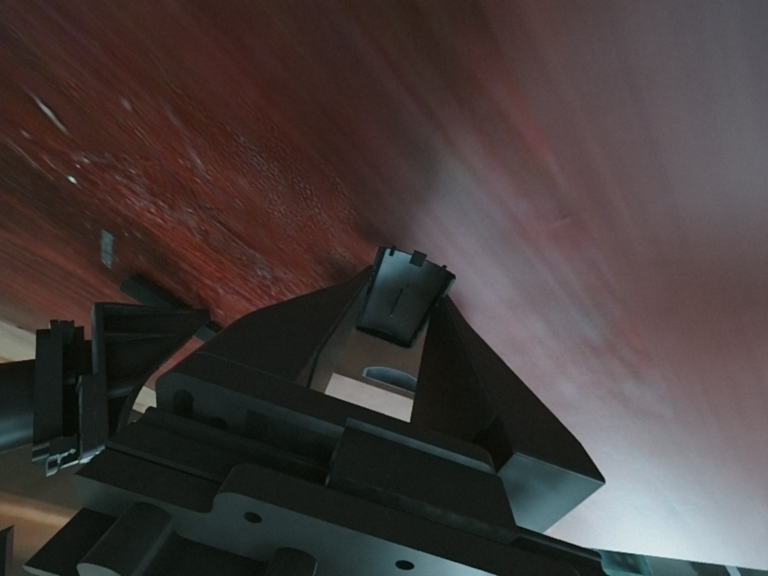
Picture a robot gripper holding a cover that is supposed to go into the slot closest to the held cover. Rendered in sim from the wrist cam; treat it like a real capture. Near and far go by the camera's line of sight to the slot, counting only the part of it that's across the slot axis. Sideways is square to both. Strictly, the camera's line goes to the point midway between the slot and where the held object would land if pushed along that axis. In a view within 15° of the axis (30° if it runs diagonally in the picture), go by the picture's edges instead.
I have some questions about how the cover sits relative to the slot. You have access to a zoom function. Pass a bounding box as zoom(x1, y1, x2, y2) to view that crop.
zoom(270, 230, 490, 450)
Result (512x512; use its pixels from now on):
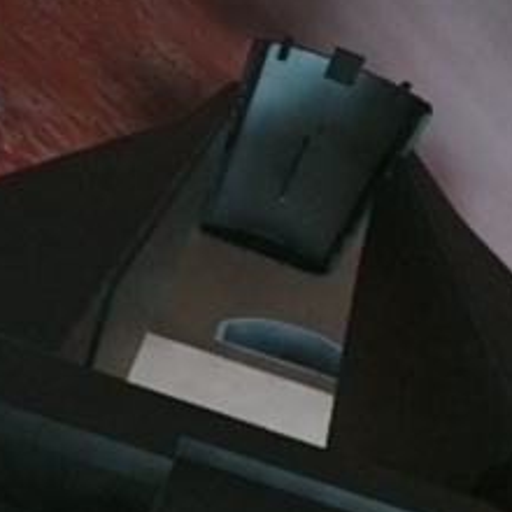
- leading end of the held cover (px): (262, 247)
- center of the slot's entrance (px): (295, 346)
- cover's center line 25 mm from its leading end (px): (293, 180)
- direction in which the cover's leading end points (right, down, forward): [-0.28, 0.73, 0.63]
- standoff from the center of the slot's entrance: 25.1 mm
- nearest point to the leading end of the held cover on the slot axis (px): (321, 296)
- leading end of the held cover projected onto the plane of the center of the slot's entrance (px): (243, 299)
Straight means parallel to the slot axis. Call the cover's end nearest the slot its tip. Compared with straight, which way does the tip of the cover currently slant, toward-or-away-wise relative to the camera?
Toward the camera
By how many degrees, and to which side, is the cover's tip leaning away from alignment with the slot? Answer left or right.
3 degrees, left
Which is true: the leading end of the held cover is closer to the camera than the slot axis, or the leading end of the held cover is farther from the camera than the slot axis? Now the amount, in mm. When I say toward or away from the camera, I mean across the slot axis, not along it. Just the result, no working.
5.9 mm farther
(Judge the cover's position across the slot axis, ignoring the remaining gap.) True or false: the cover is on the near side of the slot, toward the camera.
False
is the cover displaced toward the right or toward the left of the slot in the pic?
toward the left
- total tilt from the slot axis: 4°
